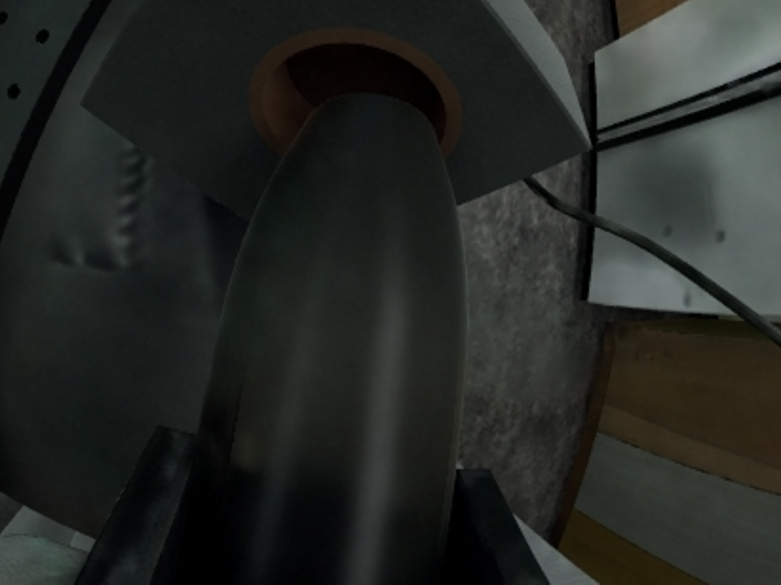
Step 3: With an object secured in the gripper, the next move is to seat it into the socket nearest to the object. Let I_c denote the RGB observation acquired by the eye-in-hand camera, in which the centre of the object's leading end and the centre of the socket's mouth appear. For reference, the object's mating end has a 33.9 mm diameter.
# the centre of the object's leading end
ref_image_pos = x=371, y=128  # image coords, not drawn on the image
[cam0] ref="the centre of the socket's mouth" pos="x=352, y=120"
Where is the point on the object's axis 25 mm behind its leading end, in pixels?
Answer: x=355, y=248
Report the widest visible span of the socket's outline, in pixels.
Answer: 186
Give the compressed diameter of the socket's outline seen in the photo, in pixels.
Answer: 132
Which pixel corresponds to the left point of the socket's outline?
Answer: x=262, y=103
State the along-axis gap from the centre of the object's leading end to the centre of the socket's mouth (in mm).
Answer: 2
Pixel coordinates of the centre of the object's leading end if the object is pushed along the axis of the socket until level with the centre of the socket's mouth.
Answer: x=372, y=122
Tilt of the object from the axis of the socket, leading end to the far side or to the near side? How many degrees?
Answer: 9.1° to the near side
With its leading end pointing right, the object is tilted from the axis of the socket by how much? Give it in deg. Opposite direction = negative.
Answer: -1.9
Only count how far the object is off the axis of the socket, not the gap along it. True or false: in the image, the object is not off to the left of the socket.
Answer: True
